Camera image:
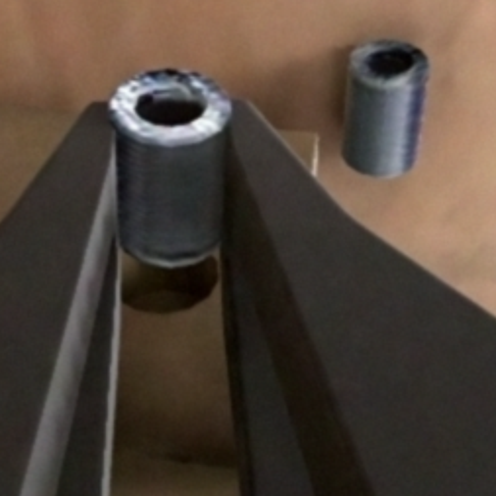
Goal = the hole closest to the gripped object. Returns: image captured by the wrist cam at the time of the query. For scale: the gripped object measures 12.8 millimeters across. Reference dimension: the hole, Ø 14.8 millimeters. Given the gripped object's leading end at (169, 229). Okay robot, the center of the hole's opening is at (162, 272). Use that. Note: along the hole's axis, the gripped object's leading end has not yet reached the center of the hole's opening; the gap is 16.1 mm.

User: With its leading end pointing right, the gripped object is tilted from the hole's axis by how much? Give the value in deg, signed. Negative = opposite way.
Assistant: -2
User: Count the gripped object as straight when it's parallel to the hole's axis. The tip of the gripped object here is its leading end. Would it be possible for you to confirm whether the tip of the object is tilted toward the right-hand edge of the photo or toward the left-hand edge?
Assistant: It is tilted toward the left-hand edge.
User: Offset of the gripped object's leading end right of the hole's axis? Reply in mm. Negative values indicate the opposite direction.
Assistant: 1.2
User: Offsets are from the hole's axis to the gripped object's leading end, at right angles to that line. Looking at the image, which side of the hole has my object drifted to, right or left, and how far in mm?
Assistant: Right, 1.2 mm
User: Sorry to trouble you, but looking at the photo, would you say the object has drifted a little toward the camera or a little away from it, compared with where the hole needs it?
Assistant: toward
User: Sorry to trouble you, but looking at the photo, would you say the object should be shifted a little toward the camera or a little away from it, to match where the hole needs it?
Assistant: away
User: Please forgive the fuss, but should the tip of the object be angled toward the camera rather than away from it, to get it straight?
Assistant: Yes
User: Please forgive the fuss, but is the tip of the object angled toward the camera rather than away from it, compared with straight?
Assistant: No
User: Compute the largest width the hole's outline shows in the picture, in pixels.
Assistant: 113 px
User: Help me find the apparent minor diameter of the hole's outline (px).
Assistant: 78 px
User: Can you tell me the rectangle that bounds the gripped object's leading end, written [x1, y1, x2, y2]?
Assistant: [114, 191, 226, 270]
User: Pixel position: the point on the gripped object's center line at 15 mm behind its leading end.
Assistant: (169, 129)
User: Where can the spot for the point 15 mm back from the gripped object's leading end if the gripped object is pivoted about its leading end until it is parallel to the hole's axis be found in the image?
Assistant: (164, 125)
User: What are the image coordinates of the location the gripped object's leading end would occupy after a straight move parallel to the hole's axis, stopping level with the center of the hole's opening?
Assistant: (174, 322)
